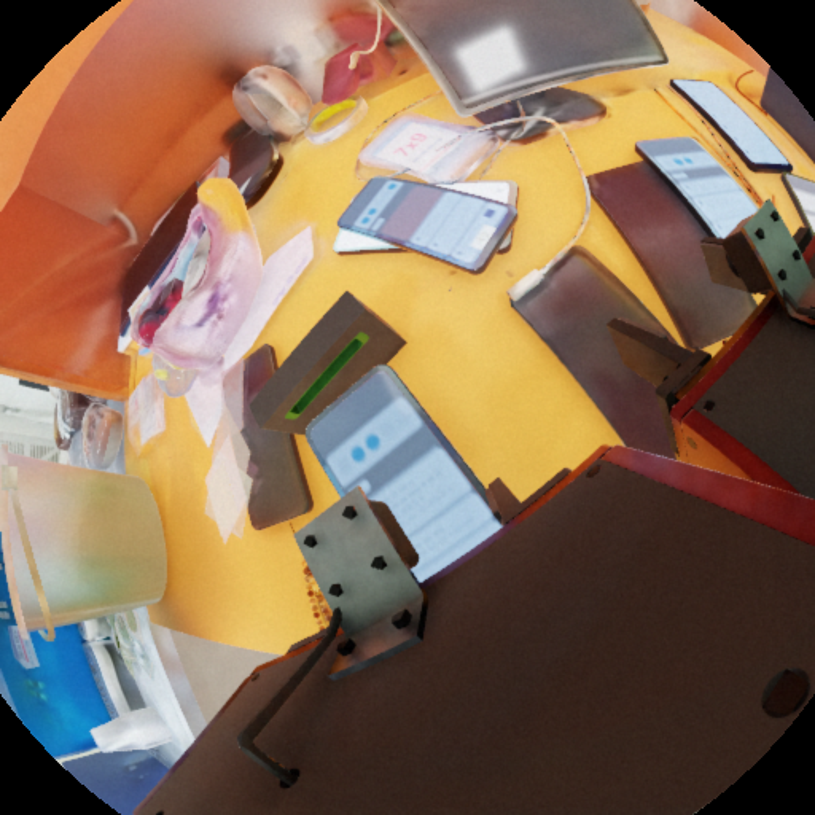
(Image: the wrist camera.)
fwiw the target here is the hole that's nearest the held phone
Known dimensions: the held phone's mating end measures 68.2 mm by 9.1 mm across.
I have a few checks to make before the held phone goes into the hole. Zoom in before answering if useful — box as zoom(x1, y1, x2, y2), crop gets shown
zoom(120, 230, 530, 640)
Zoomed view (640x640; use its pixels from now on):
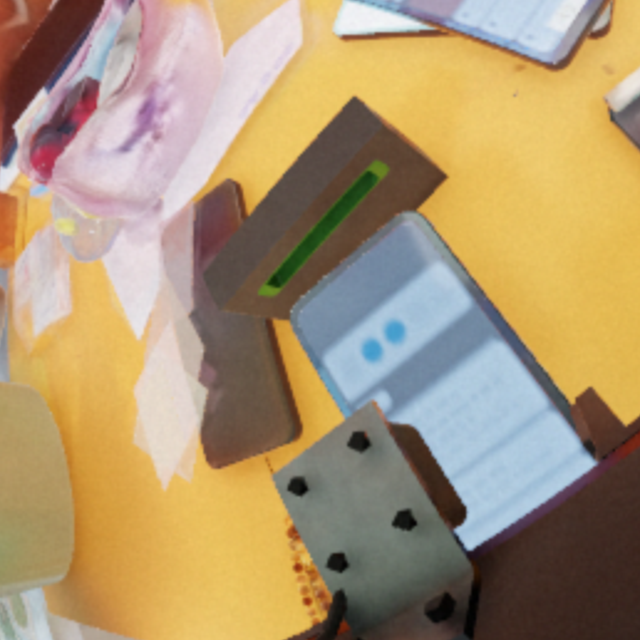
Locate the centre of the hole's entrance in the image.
[320, 232]
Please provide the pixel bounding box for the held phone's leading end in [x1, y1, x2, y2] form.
[291, 209, 408, 309]
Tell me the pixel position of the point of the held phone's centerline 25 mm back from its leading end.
[382, 310]
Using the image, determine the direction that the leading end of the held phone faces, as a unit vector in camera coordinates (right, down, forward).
[-0.56, -0.75, 0.35]
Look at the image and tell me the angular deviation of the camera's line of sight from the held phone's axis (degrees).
62 deg
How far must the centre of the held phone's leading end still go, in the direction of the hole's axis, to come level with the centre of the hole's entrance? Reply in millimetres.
30 mm
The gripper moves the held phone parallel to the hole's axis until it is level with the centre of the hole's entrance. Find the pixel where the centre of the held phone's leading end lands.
[312, 210]
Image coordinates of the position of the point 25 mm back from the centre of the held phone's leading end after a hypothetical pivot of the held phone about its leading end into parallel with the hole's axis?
[384, 308]
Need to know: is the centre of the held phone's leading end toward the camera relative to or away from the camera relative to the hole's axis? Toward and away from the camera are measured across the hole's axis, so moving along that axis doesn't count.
Toward
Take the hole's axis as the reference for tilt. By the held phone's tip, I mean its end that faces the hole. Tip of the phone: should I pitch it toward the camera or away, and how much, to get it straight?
Away, 2°
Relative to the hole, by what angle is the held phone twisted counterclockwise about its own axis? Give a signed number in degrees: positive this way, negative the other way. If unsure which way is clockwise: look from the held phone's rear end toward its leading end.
-6
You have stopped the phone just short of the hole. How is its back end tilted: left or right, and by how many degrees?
Left, 2°
